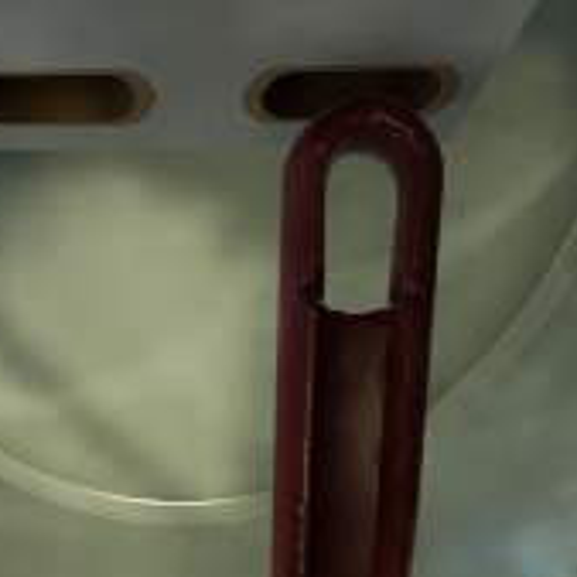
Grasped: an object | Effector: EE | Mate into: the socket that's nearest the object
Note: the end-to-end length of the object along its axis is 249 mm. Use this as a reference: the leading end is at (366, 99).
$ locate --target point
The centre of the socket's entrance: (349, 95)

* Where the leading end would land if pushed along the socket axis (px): (367, 74)
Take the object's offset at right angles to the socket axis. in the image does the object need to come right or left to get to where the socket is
left
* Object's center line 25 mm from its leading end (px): (354, 319)
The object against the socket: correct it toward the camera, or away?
away
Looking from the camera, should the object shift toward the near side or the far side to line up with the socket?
Far side
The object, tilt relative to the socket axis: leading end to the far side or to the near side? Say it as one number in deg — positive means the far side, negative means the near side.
-0.5
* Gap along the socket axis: 3 mm
